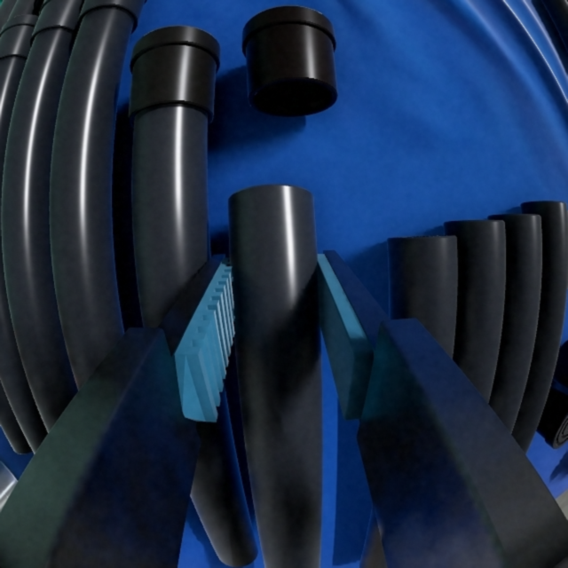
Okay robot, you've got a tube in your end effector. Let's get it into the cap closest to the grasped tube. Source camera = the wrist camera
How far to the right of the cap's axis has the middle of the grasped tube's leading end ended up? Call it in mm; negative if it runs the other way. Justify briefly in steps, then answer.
Leading end at [270, 197], cap at [293, 99]
Gap along the axis ≈ 34.0 mm
Pushed straight in, it lands at [266, 96]
Its miss has a component of 26.5 px to the left
Scale that way ≈ 3.14 px/mm
Offset = 26.5 / 3.14 = 8.4 mm
=> -8.4
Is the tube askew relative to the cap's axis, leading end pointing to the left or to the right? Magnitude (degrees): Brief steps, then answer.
Leading end at [270, 197]
50 mm back along its center line: [279, 367]
If it were straight, that would be at [279, 359]
The difference has a component of 0.8 px to the right
At about 3.25 px/mm, that's 0.8 / 3.25 = 0.2 mm
Its back end leans asin(0.2 / 50) = 0° that way
=> 0°
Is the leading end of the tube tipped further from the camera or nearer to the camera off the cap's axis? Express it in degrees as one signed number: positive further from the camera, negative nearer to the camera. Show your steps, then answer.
If it were straight, the tube would be seen about 82° from end-on
It's seen about 73° from end-on
Its back end leans 82 - 73 = 9° nearer to the camera, so its leading end points further from the camera
=> 9
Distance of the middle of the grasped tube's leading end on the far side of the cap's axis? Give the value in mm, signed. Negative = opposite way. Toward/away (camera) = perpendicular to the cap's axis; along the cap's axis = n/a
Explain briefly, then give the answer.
Leading end at [270, 197], cap at [293, 99]
Gap along the axis ≈ 34.0 mm
Pushed straight in, it lands at [266, 96]
Its miss has a component of 4.9 px nearer to the camera
Scale that way ≈ 1.4 px/mm
Offset = 4.9 / 1.4 = 3.5 mm
=> -3.5
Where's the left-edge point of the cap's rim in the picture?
[253, 102]
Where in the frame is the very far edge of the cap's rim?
[292, 115]
